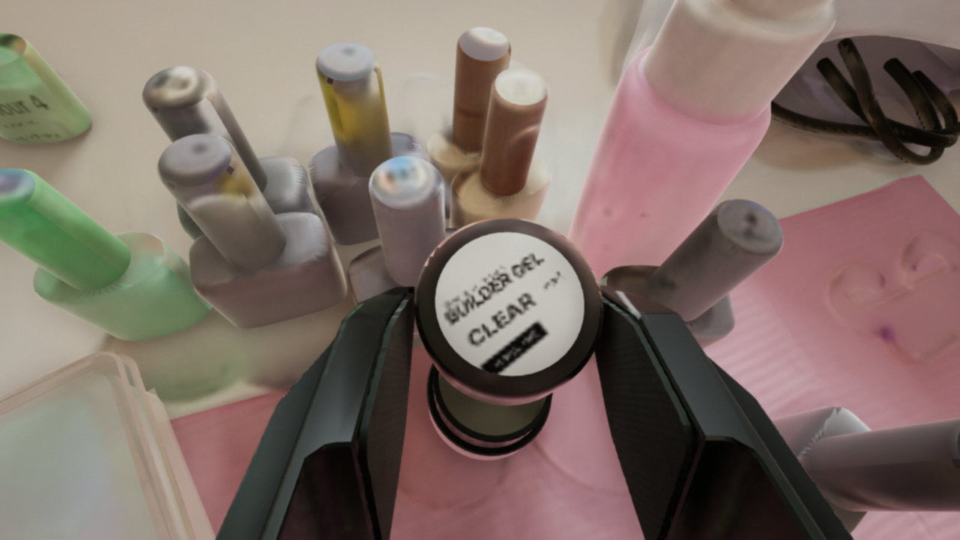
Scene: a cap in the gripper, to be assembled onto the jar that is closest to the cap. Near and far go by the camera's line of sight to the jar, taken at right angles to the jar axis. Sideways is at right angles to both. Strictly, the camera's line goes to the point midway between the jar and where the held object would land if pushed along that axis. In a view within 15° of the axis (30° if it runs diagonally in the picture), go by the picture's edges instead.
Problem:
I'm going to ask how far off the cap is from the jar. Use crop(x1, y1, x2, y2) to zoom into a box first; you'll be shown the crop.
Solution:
crop(340, 190, 660, 510)
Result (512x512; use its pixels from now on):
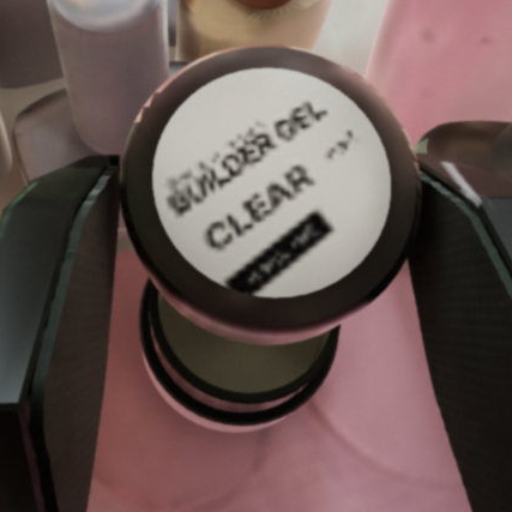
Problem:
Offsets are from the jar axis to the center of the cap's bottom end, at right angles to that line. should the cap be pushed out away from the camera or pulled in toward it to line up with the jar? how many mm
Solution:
pulled in toward the camera, 5.9 mm
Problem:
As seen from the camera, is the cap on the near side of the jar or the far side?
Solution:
far
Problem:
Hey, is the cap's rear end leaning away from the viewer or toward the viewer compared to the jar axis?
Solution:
Toward
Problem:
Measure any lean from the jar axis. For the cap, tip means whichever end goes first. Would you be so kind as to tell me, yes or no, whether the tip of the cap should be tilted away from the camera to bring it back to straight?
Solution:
No
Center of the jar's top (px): x=246, y=300
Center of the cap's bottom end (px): x=263, y=208
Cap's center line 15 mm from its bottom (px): x=273, y=178
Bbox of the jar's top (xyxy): [148, 209, 342, 403]
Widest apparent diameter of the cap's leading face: 265 px
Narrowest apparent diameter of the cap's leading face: 254 px
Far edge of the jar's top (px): x=280, y=215
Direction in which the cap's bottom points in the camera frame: [-0.03, 0.35, 0.94]
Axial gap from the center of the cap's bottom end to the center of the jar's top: 26.2 mm
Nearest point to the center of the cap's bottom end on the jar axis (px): x=267, y=253
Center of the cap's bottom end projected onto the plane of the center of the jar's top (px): x=243, y=262
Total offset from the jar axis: 6.6 mm
